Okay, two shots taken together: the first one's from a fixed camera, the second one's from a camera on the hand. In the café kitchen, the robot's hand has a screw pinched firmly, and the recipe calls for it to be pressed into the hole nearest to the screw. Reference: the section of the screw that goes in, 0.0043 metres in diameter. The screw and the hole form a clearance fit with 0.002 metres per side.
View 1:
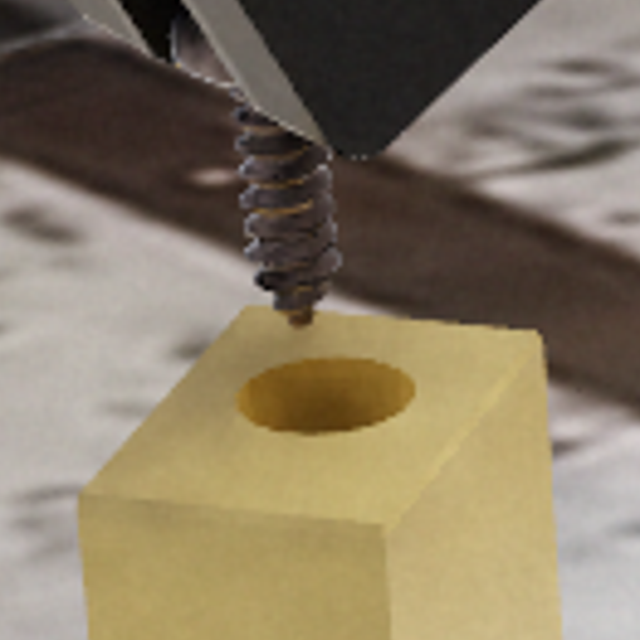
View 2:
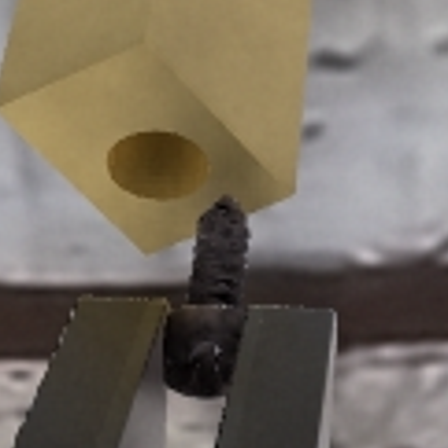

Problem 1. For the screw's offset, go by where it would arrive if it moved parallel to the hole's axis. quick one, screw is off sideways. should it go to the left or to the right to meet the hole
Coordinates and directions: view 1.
to the right
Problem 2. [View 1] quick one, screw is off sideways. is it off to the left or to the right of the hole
to the left
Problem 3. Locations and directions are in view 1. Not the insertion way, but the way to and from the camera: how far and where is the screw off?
6.0 mm too far from the camera
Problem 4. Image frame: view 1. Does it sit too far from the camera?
Yes.
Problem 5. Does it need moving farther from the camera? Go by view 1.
No.
